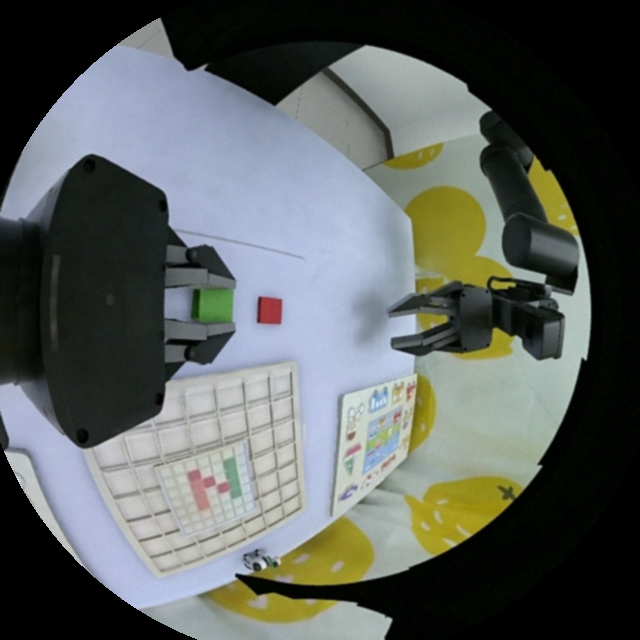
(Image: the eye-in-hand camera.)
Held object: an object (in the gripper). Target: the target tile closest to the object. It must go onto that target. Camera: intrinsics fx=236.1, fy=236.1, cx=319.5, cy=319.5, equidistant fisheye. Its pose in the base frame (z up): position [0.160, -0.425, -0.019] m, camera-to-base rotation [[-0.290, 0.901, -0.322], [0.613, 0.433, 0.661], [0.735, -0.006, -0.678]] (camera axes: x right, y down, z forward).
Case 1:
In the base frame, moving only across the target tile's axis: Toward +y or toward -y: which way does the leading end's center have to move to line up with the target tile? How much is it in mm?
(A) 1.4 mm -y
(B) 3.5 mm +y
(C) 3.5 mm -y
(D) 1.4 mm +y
A
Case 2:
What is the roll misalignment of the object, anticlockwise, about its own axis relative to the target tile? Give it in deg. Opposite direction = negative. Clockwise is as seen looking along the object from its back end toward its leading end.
3
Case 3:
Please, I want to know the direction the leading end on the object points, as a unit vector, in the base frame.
[-0.15, 0.21, -0.97]
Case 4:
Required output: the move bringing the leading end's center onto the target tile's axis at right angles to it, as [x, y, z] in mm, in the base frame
[-3.0, -1.4, 0.0]
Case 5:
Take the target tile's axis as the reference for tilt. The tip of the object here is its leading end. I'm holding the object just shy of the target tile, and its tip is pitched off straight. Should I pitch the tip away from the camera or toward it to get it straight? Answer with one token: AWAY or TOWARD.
TOWARD
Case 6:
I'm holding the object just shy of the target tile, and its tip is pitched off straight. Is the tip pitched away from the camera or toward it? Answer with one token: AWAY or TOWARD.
AWAY
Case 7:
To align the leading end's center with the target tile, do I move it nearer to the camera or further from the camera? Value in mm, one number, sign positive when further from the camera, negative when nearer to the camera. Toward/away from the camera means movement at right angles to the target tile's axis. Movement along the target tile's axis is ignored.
0.6
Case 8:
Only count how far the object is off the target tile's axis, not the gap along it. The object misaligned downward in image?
Yes
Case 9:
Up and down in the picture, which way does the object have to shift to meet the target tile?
Up
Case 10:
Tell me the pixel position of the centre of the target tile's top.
(207, 303)
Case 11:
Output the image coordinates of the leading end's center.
(215, 306)
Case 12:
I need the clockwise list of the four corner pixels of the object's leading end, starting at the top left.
(200, 288), (233, 290), (231, 323), (198, 323)
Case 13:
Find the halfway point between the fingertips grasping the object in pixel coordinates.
(218, 305)
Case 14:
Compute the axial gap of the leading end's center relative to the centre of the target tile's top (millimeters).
19.2
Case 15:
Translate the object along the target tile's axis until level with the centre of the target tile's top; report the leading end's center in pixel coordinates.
(207, 307)
